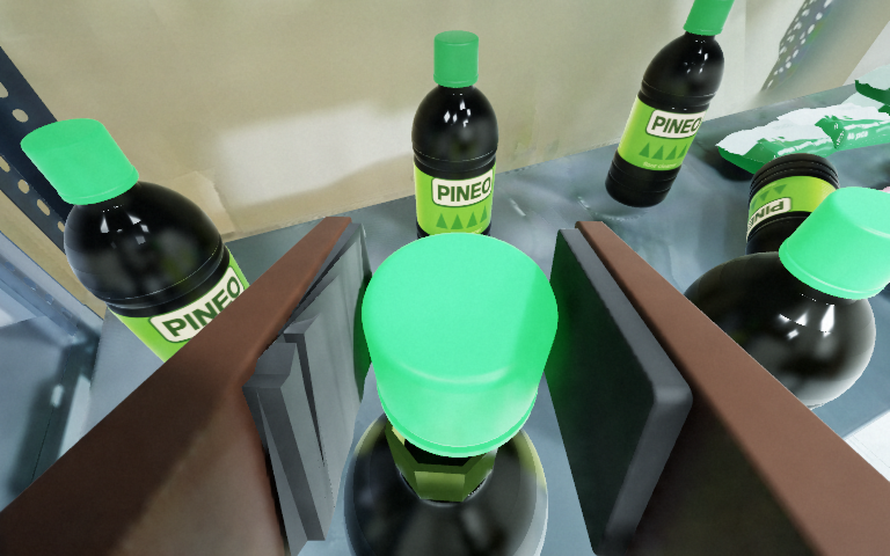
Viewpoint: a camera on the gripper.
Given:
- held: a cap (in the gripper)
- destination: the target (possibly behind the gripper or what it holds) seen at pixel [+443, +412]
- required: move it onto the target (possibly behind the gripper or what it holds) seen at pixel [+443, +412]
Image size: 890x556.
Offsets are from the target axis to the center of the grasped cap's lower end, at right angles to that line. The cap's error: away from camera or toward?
Away from the camera.

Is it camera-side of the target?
No.

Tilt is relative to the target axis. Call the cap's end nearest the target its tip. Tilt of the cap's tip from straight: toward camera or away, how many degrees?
Away, 2°

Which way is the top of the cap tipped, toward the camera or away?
toward

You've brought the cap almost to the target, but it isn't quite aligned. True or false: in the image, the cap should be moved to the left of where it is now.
True

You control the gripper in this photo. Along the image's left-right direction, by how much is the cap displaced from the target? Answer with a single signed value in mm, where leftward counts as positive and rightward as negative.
-3 mm

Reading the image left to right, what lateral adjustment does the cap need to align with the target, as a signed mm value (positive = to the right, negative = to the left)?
-3 mm
